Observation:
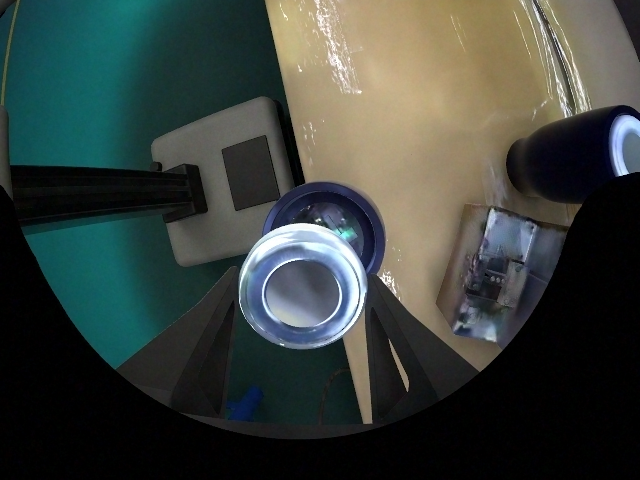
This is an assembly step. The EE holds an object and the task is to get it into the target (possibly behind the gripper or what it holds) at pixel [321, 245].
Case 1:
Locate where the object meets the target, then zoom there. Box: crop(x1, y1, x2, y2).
crop(170, 130, 430, 390)
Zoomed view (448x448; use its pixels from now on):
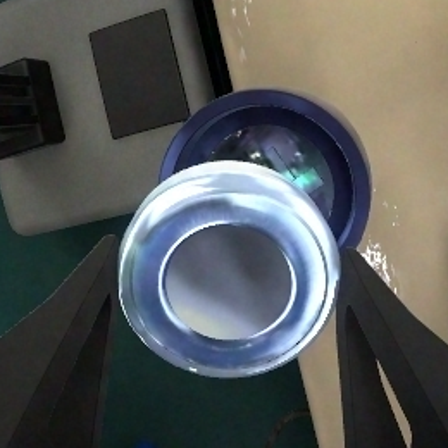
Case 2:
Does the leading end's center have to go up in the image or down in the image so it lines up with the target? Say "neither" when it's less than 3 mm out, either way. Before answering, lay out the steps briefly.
Leading end at (228,264), target at (261,198)
Gap along the axis ≈ 28.9 mm
Pushed straight in, it lands at (244,240)
Its miss has a component of 42.0 px down in the image
Scale that way ≈ 2.94 px/mm
Offset = 42.0 / 2.94 = 14.3 mm
=> Up
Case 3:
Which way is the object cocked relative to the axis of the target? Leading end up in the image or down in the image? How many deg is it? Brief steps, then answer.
Leading end at (228,264)
10 mm back along its center line: (228,278)
If it were straight, that would be at (221,275)
The difference has a component of 3.6 px down in the image
At about 3.56 px/mm, that's 3.6 / 3.56 = 1.0 mm
Its rear end leans asin(1.0 / 10) = 6° that way, so its leading end points up in the image
=> 6° up
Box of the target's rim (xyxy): [170, 104, 354, 286]
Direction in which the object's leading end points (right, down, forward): [-0.06, -0.25, 0.97]
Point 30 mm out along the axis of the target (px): (247,216)
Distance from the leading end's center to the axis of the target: 15.4 mm
